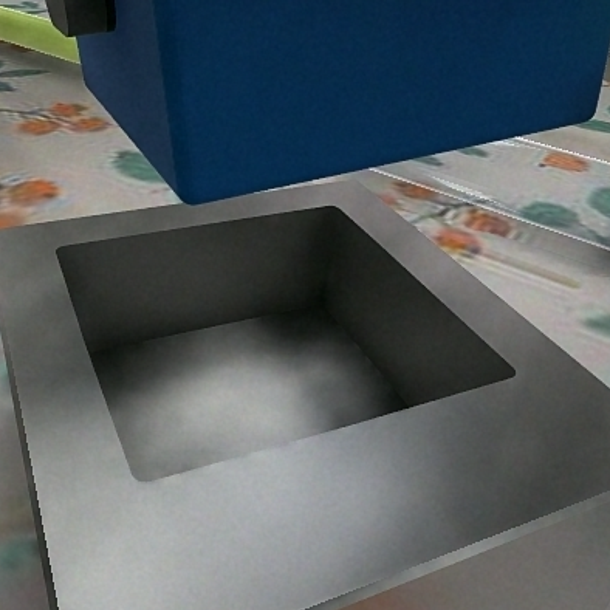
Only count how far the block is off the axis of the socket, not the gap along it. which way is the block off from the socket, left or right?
right
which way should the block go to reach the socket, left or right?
left
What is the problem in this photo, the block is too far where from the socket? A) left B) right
B
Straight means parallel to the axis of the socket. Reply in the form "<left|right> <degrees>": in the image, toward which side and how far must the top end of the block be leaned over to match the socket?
right 6
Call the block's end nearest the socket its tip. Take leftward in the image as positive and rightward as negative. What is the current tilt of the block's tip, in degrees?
-6°
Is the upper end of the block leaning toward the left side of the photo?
Yes
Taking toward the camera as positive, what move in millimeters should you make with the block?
11.6 mm
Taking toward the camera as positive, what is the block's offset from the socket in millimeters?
-11.6 mm
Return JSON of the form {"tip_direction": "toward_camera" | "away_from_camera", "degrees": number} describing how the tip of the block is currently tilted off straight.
{"tip_direction": "toward_camera", "degrees": 2}
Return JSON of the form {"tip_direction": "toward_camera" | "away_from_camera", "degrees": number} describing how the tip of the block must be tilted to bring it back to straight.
{"tip_direction": "away_from_camera", "degrees": 2}
